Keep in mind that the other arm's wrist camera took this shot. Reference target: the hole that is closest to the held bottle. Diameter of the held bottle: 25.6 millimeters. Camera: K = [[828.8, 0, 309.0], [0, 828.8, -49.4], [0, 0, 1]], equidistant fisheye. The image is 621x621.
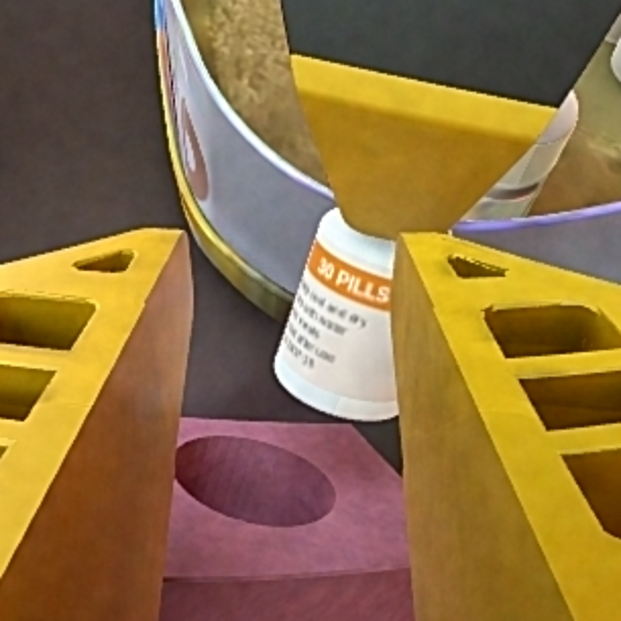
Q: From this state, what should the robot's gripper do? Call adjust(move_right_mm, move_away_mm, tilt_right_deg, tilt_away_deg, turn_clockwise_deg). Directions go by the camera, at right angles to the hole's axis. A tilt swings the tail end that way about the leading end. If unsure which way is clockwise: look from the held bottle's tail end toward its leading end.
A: adjust(-9.9, -7.5, -2, 3, 0)
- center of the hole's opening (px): [253, 478]
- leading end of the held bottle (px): [339, 386]
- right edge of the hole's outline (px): [335, 501]
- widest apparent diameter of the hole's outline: 170 px
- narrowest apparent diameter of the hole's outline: 82 px
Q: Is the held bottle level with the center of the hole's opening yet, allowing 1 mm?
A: no
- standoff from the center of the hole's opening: 20.3 mm
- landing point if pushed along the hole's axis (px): [311, 474]
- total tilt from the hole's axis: 3.9 degrees
